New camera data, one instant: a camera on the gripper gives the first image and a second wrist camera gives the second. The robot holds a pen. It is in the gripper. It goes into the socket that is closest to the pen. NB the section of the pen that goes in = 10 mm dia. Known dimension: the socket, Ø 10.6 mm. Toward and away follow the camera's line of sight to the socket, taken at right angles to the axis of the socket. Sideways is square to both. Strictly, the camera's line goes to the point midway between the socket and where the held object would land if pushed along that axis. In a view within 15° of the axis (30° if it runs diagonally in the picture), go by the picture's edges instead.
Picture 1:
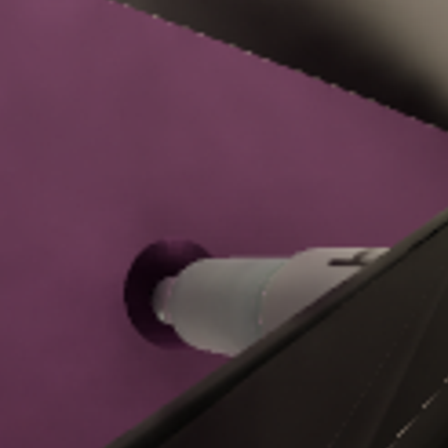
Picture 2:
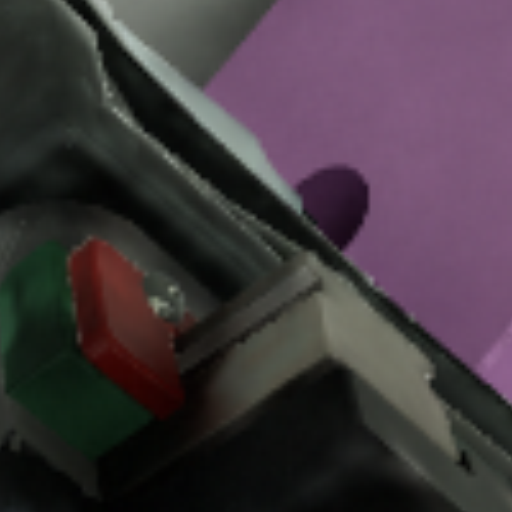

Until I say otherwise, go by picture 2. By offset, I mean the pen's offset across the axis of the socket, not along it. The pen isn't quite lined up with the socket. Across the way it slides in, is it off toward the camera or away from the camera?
toward
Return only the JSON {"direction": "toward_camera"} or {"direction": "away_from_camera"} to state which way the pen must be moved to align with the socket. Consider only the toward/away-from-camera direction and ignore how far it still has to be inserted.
{"direction": "away_from_camera"}
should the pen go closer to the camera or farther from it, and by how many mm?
farther from the camera, 1.0 mm
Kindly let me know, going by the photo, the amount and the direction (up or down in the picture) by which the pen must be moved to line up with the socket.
Up, 1.7 mm
